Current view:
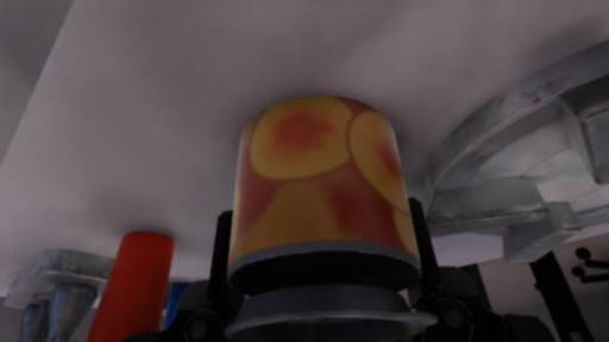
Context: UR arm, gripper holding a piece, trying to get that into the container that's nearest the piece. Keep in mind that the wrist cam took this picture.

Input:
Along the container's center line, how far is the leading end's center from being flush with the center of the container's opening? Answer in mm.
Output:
4.6 mm
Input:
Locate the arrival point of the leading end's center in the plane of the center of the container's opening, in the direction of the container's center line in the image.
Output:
(322, 292)
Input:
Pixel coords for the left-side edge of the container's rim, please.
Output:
(232, 286)
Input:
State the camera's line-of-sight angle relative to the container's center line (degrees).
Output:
76°
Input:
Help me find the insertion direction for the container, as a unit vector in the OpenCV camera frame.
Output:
[-0.02, -0.83, 0.56]
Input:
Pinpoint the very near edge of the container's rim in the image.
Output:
(322, 251)
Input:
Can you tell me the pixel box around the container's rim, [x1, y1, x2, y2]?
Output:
[230, 251, 419, 303]
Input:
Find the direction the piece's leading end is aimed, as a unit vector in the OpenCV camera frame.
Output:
[-0.03, -0.82, 0.57]
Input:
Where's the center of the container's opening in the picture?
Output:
(323, 283)
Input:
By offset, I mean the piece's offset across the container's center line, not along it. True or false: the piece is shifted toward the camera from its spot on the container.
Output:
False
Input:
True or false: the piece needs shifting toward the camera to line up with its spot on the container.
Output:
True
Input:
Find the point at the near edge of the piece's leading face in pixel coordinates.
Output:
(321, 284)
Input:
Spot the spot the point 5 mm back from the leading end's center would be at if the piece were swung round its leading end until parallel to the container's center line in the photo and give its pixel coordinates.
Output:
(323, 321)
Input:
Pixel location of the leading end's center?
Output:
(322, 306)
